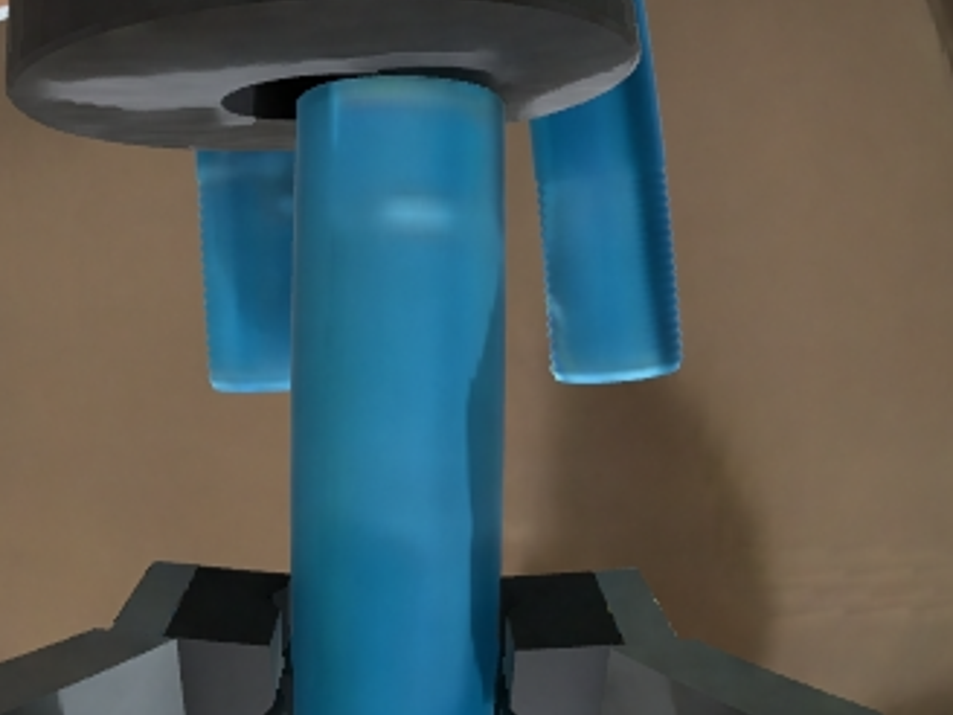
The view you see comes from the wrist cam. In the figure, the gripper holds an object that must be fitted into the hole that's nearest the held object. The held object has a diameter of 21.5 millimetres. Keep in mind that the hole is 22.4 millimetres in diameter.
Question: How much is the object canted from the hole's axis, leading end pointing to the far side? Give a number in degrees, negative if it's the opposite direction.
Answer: +1

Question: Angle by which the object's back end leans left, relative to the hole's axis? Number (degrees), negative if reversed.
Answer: +5

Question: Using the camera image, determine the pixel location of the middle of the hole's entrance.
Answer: [324, 99]

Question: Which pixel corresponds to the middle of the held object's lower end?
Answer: [401, 101]

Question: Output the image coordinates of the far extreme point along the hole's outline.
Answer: [330, 119]

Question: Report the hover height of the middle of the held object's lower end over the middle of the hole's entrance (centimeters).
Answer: 0.14 cm

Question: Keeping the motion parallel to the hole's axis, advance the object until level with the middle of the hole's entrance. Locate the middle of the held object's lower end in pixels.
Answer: [400, 88]

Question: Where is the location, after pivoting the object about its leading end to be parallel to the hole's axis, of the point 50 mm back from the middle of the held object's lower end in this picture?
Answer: [436, 574]
